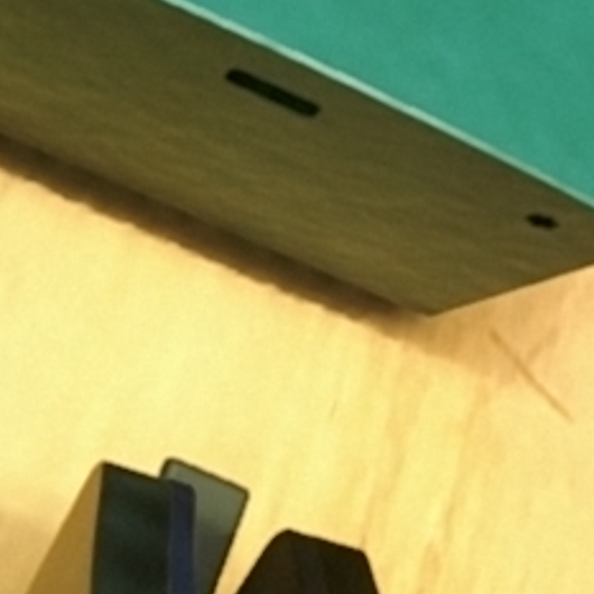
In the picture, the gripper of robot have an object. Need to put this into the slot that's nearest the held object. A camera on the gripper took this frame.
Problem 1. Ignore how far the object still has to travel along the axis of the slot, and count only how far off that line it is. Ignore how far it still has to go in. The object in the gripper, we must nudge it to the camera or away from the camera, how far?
Away from the camera, 2.3 mm.

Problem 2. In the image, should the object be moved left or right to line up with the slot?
Left

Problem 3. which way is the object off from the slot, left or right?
right

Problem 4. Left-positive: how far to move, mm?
5.7 mm
